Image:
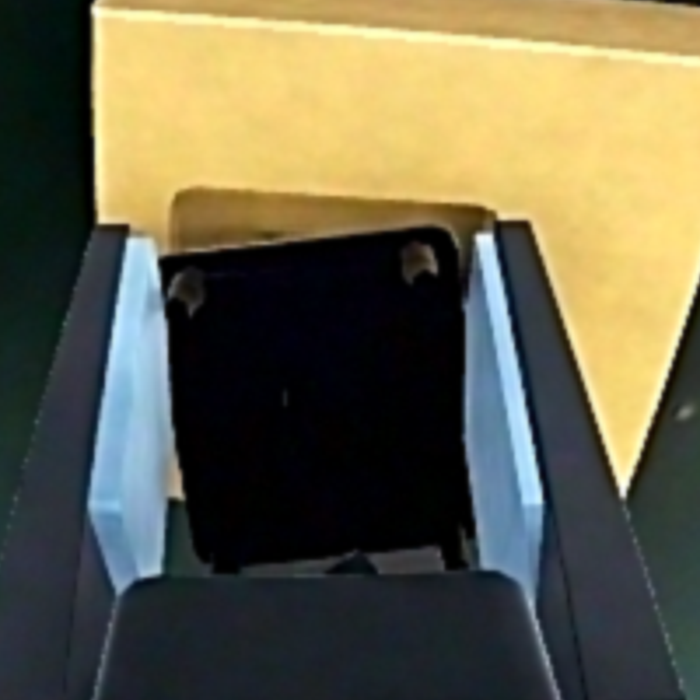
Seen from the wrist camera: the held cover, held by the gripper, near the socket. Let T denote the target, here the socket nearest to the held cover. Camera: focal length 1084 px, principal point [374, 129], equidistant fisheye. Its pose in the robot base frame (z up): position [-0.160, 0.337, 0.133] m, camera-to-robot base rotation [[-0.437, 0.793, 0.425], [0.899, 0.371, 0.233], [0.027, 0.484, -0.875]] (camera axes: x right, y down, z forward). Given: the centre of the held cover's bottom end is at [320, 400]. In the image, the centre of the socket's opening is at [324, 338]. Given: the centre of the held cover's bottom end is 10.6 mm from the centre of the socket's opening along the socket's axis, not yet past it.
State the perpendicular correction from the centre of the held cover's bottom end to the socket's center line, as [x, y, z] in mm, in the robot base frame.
[-1.8, -0.4, 0.0]
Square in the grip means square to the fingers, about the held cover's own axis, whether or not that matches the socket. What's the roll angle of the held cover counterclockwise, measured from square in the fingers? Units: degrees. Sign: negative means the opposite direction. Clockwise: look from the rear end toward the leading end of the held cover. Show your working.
Across its leading end, its midline runs from [170, 414] to [471, 383]
Square in the fingers, that would run from [169, 400] to [471, 397]
So it's rolled about 6° counterclockwise
Answer: 6
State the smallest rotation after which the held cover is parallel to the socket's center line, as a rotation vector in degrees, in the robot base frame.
[-10, 23, 0]
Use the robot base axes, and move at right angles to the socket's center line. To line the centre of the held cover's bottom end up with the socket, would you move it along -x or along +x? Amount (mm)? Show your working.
Move right ≈ 0.4 mm, along [-0.40, 0.92, 0.00]
Move farther from the camera ≈ -1.8 mm, along [0.92, 0.40, 0.00]
x: 0.4 × -0.4 + -1.8 × 0.92 = -1.8 mm
Answer: -x, 1.8 mm
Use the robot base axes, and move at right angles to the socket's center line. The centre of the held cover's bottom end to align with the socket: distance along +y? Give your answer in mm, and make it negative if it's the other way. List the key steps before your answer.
Move right ≈ 0.4 mm, along [-0.40, 0.92, 0.00]
Move farther from the camera ≈ -1.8 mm, along [0.92, 0.40, 0.00]
y: 0.4 × 0.92 + -1.8 × 0.4 = -0.4 mm
Answer: -0.4
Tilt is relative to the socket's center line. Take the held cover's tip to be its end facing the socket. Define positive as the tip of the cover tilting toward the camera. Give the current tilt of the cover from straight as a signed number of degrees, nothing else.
-25
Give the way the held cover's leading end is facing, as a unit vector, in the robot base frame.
[0.39, 0.17, -0.91]
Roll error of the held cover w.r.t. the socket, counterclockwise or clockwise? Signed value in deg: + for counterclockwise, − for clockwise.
11
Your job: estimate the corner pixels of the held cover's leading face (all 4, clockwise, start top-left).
[147, 252], [456, 219], [484, 532], [195, 561]
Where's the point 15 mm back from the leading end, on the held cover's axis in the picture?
[319, 440]
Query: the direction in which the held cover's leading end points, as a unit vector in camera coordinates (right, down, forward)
[-0.04, -0.07, 1.00]
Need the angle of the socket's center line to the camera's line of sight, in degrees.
40 degrees
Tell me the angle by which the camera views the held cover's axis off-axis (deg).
18 degrees
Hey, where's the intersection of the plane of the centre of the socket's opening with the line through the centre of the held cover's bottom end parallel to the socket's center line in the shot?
[321, 348]
